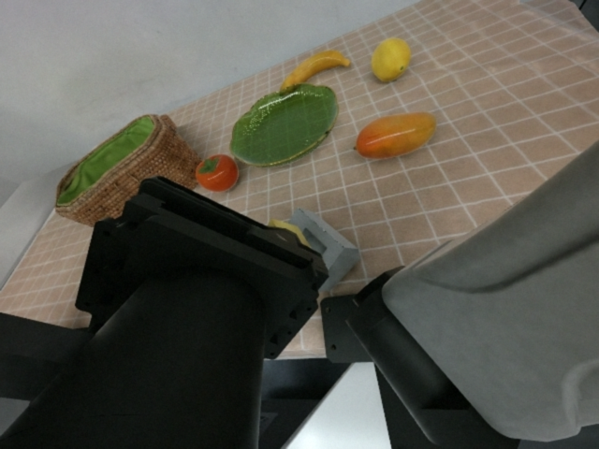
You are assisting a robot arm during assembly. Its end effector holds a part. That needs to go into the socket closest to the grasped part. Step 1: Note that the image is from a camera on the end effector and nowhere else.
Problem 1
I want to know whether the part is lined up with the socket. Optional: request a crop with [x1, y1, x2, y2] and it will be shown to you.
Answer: [260, 170, 380, 290]
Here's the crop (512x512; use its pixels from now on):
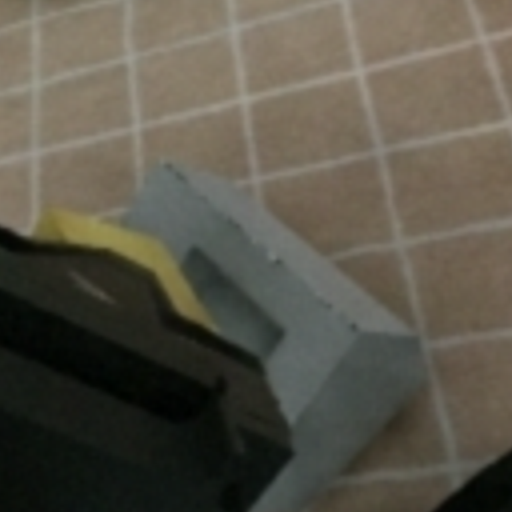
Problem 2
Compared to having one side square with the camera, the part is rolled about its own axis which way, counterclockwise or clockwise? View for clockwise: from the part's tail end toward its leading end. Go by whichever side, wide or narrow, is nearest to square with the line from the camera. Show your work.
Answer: Across its leading end, its midline runs from (109,389) to (189,281)
Square to the camera, that would run from (128,408) to (168,267)
So it's rolled about 31° clockwise
Final answer: Clockwise
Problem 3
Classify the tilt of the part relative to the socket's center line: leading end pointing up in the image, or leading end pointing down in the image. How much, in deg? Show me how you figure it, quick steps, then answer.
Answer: Leading end at (148,337)
10 mm back along its center line: (116,328)
If it were straight, that would be at (121,335)
The difference has a component of 7.3 px up in the image
At about 4.31 px/mm, that's 7.3 / 4.31 = 1.7 mm
Its tail end leans asin(1.7 / 10) = 10° that way, so its leading end points down in the image
Final answer: Down, 10 degrees
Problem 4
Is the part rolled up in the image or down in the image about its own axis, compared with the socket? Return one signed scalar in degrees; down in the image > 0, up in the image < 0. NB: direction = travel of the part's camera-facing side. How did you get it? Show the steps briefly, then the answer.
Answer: Across its leading end, its midline runs from (109,389) to (189,281)
Matched to the socket, that would run from (111,392) to (187,279)
So it's rolled about 3° down in the image
Final answer: +3
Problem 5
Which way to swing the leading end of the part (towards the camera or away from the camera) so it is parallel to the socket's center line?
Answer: Away
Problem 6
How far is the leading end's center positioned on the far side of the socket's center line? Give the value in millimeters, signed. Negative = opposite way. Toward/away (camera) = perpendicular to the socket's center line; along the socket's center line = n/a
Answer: -6.3
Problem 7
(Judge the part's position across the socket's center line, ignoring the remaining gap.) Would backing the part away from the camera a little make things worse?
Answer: No
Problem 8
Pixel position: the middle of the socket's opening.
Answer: (201,342)
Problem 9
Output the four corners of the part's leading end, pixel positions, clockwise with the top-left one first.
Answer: (160,239), (222,330), (135,442), (87,342)
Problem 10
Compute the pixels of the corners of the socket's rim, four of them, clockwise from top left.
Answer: (194,243), (289,332), (208,447), (124,351)
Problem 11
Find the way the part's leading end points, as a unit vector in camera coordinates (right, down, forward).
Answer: [0.74, 0.29, 0.61]
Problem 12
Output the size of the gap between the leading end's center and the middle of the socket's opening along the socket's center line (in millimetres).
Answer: 30.5 mm
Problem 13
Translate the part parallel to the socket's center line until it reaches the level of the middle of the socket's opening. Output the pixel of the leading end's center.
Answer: (219,340)
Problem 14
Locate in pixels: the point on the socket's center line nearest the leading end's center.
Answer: (128,338)
